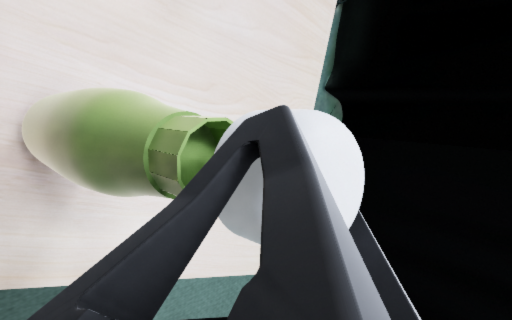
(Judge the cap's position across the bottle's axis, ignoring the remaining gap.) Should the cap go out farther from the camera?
Yes

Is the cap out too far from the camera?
No

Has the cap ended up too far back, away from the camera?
No
